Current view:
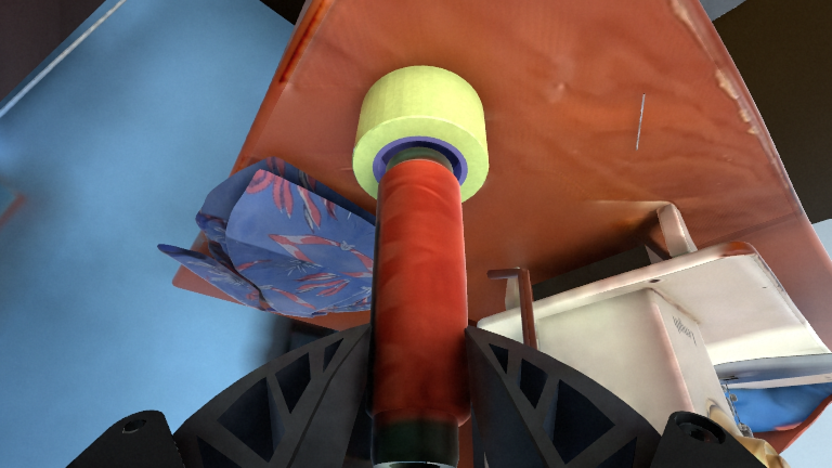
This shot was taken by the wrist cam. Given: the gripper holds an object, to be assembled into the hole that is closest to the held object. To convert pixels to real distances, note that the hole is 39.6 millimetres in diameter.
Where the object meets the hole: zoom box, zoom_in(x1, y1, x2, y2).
zoom_in(250, 30, 680, 460)
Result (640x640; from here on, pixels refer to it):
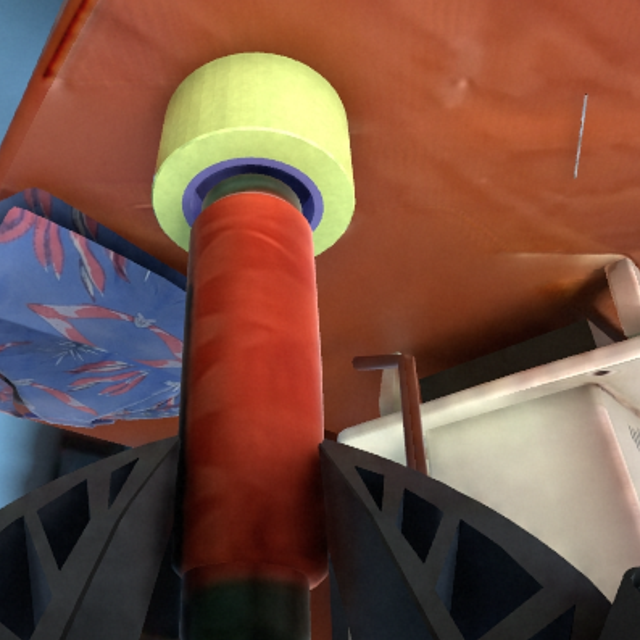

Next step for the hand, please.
Swing the object's tail end 7 degrees away from the camera, pivoting on its leading end. Move the object 2.2 mm away from the camera. Then guide it straight in.

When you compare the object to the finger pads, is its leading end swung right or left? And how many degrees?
Right, 1 degree
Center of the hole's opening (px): x=252, y=210
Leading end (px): x=251, y=215
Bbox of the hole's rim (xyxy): [190, 164, 314, 248]
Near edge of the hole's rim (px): x=254, y=163
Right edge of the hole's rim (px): x=314, y=213
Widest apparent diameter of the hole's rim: 124 px
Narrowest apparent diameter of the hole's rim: 84 px
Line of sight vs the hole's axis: 47 degrees
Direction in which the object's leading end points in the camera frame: [0.02, -0.76, 0.65]
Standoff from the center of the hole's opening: 4.0 mm
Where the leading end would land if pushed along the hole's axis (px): x=251, y=205
